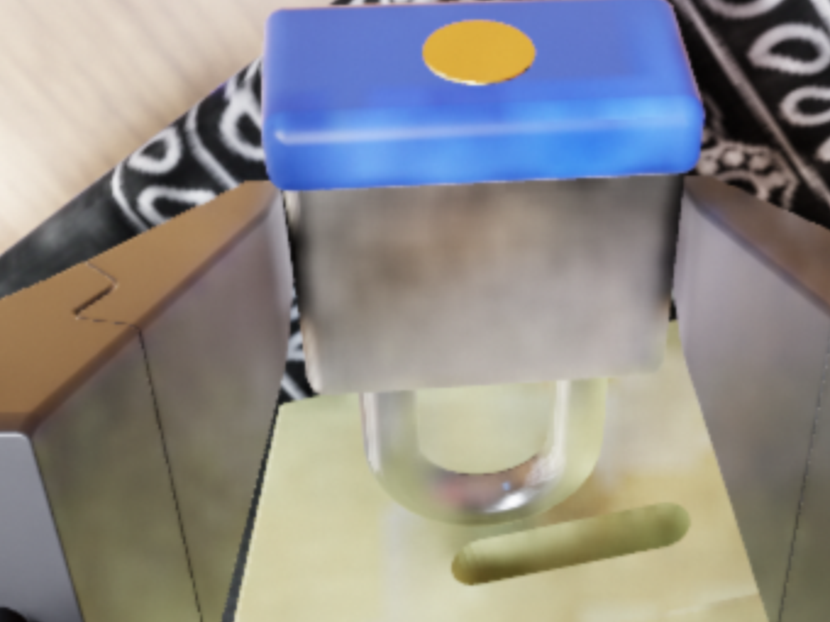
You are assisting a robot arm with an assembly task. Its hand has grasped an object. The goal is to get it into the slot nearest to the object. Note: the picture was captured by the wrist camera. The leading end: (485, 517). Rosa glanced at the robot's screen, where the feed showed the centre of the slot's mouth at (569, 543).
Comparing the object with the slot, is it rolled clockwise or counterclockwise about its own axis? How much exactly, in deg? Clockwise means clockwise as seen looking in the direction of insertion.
Counterclockwise, 4°
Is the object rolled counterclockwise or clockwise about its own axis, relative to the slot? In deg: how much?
Counterclockwise, 4°
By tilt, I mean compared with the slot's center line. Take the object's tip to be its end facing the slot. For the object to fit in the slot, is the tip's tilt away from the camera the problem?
Yes
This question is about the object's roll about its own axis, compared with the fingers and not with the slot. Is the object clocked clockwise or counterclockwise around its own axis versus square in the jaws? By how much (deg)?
Counterclockwise, 3°
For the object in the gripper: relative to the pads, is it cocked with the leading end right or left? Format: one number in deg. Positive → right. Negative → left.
0
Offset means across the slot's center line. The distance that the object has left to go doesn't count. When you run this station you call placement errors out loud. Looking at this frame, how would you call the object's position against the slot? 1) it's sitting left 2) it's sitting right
1
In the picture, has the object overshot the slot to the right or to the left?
It has overshot to the left.
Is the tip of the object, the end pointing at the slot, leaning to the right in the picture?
No
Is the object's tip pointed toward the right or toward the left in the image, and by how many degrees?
Toward the left, 12°
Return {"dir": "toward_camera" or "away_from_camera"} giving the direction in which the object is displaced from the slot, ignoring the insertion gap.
{"dir": "away_from_camera"}
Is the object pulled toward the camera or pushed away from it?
pushed
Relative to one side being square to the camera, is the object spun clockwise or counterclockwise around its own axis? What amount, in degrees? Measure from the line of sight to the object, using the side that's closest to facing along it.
Counterclockwise, 4°
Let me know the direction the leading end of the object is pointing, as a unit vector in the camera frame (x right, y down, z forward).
[-0.04, 0.67, 0.74]
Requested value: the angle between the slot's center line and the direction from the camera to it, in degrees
51°
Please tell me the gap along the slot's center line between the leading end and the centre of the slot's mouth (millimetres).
2.2 mm
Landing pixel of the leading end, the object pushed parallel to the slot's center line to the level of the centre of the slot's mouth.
(490, 529)
